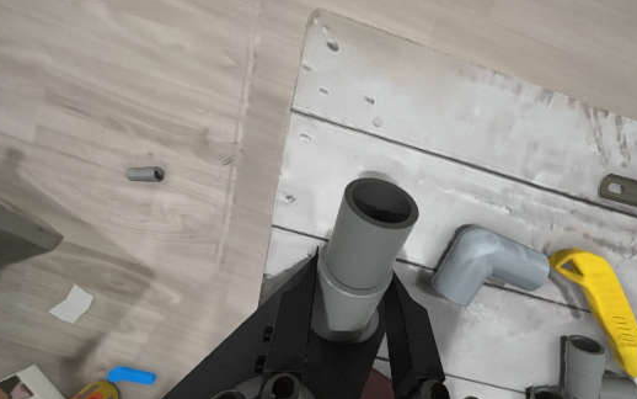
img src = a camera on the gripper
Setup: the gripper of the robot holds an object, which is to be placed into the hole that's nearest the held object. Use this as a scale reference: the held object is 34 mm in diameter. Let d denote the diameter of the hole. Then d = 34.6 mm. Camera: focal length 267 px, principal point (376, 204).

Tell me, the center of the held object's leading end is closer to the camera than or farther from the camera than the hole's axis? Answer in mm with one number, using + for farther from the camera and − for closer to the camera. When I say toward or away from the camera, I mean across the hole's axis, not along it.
-5.6
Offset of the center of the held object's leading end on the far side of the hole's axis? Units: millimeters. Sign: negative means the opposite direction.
-5.6
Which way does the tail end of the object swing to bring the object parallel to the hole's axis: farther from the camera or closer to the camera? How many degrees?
farther, 12°
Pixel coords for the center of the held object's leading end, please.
(337, 309)
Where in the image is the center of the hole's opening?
(343, 310)
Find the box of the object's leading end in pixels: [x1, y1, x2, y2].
[305, 281, 368, 341]
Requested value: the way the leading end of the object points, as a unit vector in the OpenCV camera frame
[-0.30, 0.74, 0.60]
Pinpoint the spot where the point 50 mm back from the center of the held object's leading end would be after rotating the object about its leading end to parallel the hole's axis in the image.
(363, 233)
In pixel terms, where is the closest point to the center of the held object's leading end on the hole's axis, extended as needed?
(345, 303)
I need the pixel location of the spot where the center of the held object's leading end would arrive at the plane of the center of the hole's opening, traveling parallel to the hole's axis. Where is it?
(335, 316)
